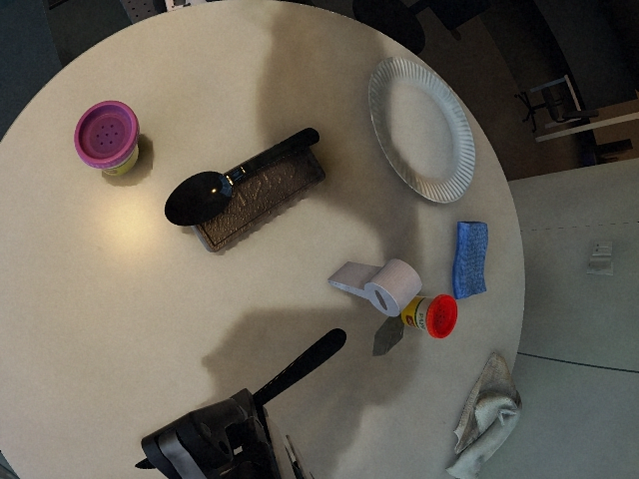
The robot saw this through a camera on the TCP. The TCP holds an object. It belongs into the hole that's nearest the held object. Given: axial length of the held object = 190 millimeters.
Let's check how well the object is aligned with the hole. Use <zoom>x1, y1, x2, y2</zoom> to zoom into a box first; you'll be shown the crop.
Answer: <zoom>230, 250, 400, 420</zoom>
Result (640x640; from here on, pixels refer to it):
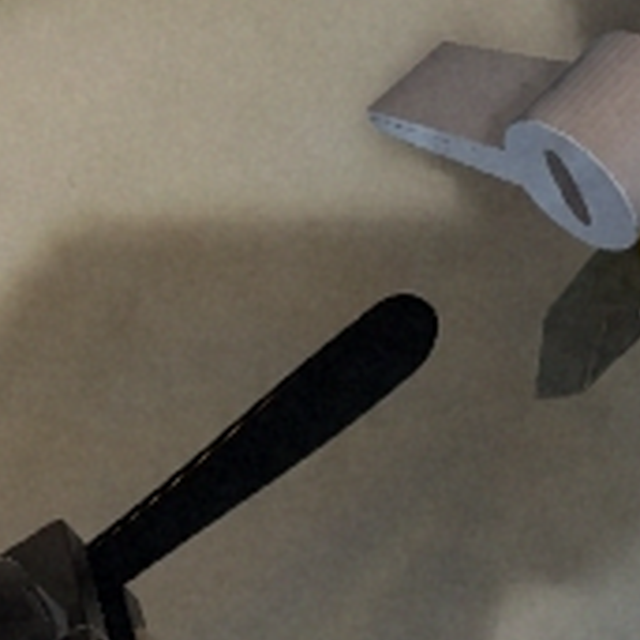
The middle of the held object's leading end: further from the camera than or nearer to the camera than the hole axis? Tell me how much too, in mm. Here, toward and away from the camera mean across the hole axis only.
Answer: 9.4 mm nearer
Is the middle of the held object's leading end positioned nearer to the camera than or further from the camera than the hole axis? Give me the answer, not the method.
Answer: nearer
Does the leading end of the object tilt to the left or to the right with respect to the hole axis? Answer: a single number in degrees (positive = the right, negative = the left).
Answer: 4.2
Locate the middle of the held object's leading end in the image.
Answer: [432, 309]
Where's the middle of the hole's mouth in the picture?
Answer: [567, 188]
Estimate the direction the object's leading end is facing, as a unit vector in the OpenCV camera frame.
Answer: [0.77, -0.52, 0.38]
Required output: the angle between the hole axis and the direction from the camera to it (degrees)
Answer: 65.6
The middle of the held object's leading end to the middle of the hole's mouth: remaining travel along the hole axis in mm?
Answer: 42.9 mm
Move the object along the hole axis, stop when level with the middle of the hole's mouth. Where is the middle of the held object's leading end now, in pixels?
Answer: [573, 167]
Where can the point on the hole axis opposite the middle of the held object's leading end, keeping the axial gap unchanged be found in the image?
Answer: [432, 325]
